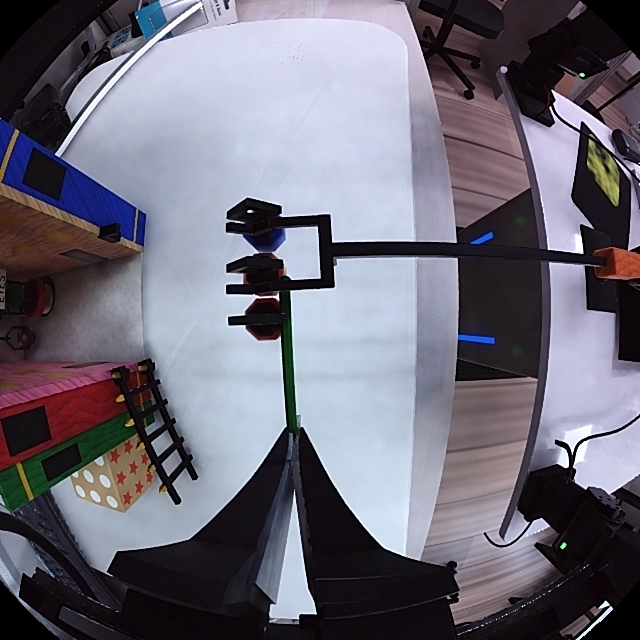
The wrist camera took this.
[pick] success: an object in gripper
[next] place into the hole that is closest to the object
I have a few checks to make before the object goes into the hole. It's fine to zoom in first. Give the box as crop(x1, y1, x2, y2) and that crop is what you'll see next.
crop(210, 230, 340, 360)
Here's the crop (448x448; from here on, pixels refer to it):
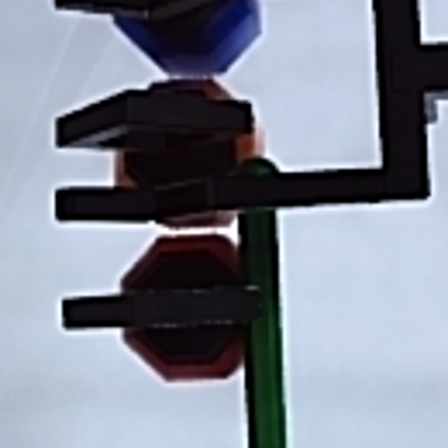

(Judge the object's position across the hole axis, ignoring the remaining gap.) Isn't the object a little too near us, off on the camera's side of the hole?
No

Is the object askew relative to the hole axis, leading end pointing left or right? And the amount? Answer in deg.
0°

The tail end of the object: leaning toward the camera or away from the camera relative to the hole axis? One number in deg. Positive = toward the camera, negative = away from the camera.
-4

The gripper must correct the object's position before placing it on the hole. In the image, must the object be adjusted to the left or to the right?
To the left

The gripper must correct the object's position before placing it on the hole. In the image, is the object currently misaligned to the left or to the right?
To the right
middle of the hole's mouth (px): (153,139)
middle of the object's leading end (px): (255,156)
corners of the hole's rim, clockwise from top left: (91,144), (138,129), (216,135), (165,149)
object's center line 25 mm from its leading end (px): (265,397)
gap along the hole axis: 0.6 mm
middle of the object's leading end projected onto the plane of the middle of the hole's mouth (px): (255,150)
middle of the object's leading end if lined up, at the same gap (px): (153,146)
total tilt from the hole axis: 4°
